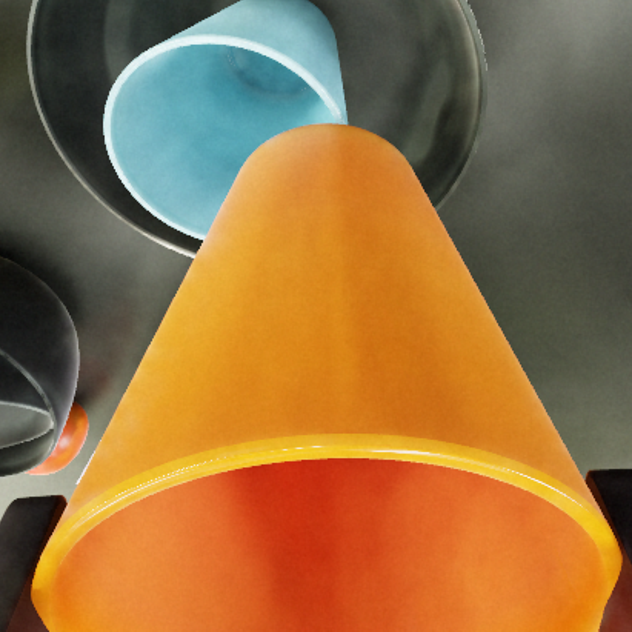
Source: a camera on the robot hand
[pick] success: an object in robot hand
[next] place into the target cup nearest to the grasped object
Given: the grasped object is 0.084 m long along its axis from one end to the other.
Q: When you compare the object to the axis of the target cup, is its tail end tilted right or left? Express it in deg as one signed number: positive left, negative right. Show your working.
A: Leading end at [326, 198]
50 mm back along its center line: [328, 368]
If it were straight, that would be at [300, 371]
The difference has a component of 25.4 px right
At about 4.93 px/mm, that's 25.4 / 4.93 = 5.2 mm
Its tail end leans asin(5.2 / 50) = 6° that way, so its leading end points left
=> -6
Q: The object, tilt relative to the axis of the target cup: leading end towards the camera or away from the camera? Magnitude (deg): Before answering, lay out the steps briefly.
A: Leading end at [326, 198]
50 mm back along its center line: [328, 368]
If it were straight, that would be at [300, 371]
The difference has a component of 9.4 px towards the camera
At about 3.22 px/mm, that's 9.4 / 3.22 = 2.9 mm
Its tail end leans asin(2.9 / 50) = 3° that way, so its leading end points away from the camera
=> away, 3°
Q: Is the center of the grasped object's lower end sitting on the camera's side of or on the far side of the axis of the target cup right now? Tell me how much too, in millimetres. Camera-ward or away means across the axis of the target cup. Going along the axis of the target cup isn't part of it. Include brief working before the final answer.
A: Leading end at [326, 198], target cup at [225, 153]
Gap along the axis ≈ 5.9 mm
Pushed straight in, it lands at [328, 185]
Its miss has a component of 1.2 px away from the camera
Scale that way ≈ 2.57 px/mm
Offset = 1.2 / 2.57 = 0.5 mm
=> far side, 0.5 mm
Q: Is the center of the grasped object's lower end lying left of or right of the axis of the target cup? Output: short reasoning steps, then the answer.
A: Leading end at [326, 198], target cup at [225, 153]
Gap along the axis ≈ 5.9 mm
Pushed straight in, it lands at [328, 185]
Its miss has a component of 107.8 px right
Scale that way ≈ 3.22 px/mm
Offset = 107.8 / 3.22 = 33.5 mm
=> right
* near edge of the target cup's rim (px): [251, 50]
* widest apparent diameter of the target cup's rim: 240 px
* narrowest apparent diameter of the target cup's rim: 188 px
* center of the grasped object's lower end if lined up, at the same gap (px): [219, 165]
